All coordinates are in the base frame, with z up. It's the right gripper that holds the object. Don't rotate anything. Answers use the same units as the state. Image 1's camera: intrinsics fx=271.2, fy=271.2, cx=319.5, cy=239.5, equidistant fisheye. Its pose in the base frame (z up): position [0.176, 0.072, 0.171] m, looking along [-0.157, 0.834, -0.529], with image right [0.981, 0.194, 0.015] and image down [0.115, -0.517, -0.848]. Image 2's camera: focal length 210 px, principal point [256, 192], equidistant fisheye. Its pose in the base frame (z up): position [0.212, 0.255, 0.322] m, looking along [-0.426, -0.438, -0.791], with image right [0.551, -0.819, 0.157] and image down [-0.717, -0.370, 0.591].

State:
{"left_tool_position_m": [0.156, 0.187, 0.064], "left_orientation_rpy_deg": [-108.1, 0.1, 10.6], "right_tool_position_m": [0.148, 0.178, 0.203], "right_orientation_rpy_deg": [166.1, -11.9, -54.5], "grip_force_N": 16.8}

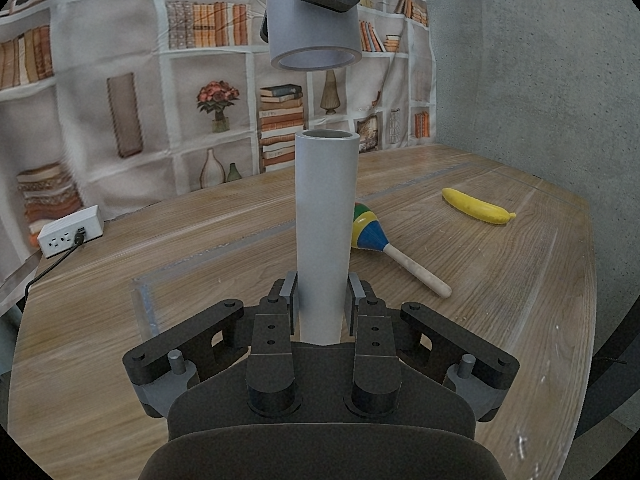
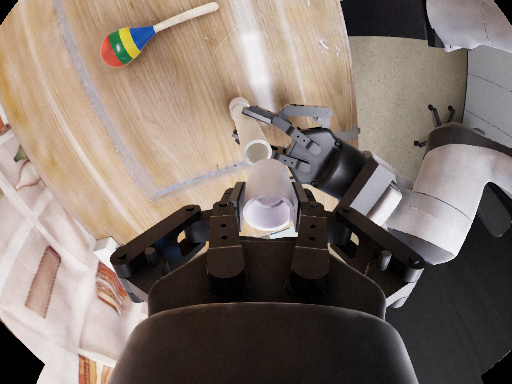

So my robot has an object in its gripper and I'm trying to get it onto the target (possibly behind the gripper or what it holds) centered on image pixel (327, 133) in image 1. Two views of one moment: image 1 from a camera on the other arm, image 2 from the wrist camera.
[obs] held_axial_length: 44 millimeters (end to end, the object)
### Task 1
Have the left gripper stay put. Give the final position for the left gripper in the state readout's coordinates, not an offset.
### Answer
[0.156, 0.187, 0.064]
